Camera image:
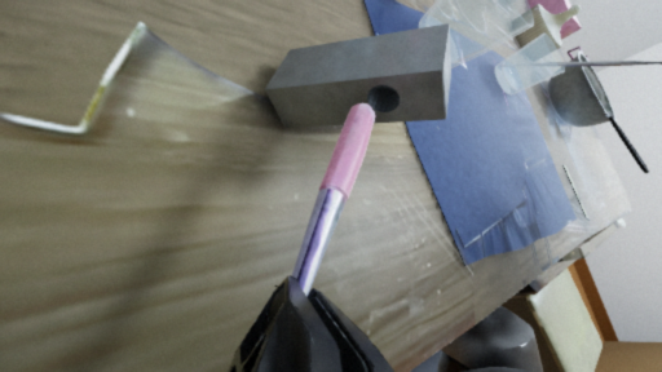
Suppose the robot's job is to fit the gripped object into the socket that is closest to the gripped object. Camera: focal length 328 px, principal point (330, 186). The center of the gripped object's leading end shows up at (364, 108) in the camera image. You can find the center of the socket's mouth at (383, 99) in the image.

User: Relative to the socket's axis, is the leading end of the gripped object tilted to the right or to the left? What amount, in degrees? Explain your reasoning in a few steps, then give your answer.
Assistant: Leading end at (364, 108)
50 mm back along its center line: (326, 211)
If it were straight, that would be at (330, 210)
The difference has a component of 3.3 px to the left
At about 3.18 px/mm, that's 3.3 / 3.18 = 1.0 mm
Its rear end leans asin(1.0 / 50) = 1° that way, so its leading end points to the right
Answer: 1° right
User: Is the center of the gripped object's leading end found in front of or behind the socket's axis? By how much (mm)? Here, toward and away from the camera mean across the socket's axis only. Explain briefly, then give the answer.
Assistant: Leading end at (364, 108), socket at (383, 99)
Gap along the axis ≈ 13.1 mm
Pushed straight in, it lands at (371, 88)
Its miss has a component of 6.6 px toward the viewer
Scale that way ≈ 1.94 px/mm
Offset = 6.6 / 1.94 = 3.4 mm
Answer: 3.4 mm in front
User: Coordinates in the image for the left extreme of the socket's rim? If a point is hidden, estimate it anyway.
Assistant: (367, 94)
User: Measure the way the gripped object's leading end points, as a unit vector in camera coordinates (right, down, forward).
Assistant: [0.29, -0.78, 0.55]
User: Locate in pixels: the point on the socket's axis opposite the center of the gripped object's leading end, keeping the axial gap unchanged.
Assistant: (377, 119)
